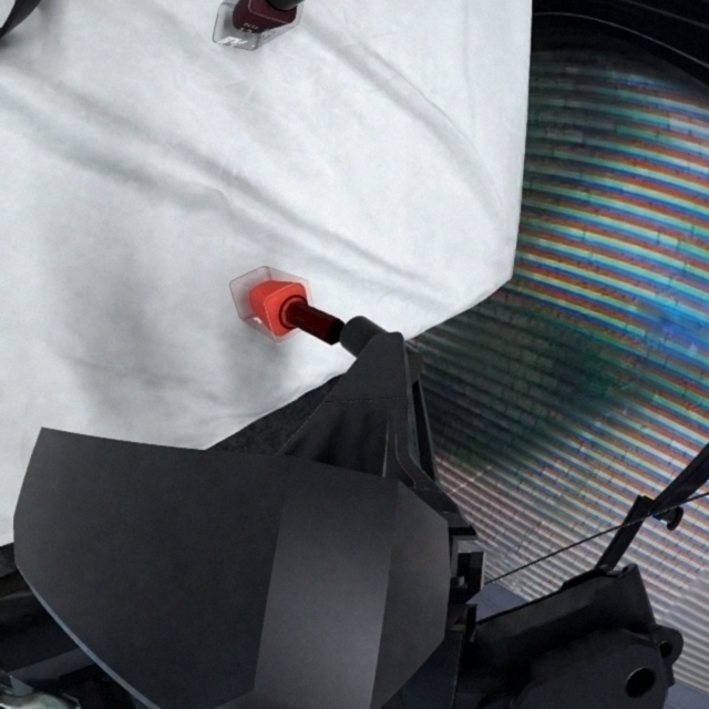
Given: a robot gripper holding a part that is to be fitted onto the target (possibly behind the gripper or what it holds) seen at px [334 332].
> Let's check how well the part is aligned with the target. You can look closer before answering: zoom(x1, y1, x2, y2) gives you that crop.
zoom(280, 260, 400, 380)
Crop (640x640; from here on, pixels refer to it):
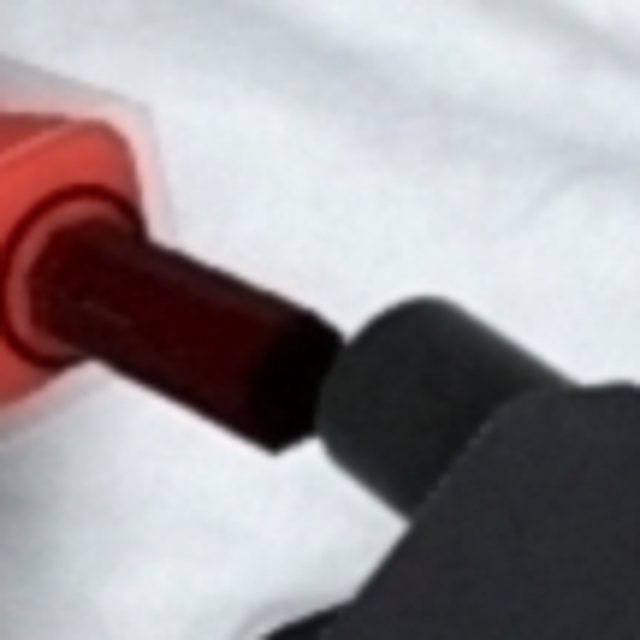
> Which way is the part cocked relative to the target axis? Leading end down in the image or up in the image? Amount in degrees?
8° up
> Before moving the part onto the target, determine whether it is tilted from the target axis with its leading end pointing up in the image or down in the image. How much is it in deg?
8° up
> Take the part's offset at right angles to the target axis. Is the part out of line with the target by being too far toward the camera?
No
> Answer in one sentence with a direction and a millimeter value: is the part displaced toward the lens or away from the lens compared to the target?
It is displaced 5.2 mm away from the lens.
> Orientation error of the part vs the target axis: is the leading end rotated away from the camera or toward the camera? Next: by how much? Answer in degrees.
2° away
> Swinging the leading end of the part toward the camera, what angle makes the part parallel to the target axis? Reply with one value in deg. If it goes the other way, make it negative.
2
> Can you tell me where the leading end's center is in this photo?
(399,387)
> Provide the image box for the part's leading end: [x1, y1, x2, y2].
[315, 294, 479, 478]
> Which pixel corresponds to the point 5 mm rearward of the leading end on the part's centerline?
(436,414)
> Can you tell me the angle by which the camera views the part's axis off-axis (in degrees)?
47
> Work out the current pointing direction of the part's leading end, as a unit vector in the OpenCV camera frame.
[-0.59, -0.47, 0.65]
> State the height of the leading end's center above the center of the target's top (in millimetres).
6.3
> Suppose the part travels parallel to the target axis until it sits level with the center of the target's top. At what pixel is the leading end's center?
(348,364)
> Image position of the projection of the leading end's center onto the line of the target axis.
(343,407)
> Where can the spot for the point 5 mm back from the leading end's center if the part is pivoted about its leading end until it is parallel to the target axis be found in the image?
(442,407)
